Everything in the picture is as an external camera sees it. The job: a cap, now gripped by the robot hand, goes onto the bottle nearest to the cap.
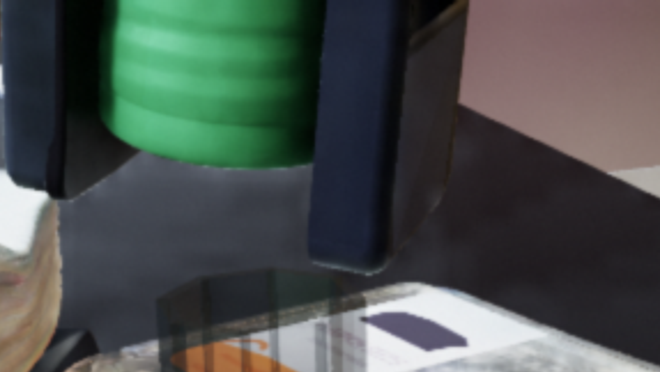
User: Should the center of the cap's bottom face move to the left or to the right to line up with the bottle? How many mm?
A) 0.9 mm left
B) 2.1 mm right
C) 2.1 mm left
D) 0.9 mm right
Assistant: B
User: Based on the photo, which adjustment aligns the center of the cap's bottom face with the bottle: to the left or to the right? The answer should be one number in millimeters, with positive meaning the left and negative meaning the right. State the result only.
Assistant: -2.1
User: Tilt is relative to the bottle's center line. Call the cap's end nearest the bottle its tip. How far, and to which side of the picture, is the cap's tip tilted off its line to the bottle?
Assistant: 8° to the left
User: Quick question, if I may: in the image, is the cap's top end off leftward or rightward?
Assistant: It is off 8° rightward.
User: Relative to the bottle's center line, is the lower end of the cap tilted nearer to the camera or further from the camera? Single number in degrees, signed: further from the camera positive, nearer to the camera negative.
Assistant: 9
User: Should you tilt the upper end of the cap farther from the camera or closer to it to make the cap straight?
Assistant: farther
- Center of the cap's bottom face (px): (228, 125)
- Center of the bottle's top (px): (258, 298)
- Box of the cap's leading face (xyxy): [97, 82, 361, 175]
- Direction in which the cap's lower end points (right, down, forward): [-0.05, 0.85, 0.52]
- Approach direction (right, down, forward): [0.09, 0.92, 0.38]
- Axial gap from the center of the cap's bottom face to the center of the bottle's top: 17.3 mm
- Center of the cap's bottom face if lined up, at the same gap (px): (250, 126)
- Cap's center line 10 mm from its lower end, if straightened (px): (222, 19)
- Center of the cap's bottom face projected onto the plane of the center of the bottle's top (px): (237, 294)
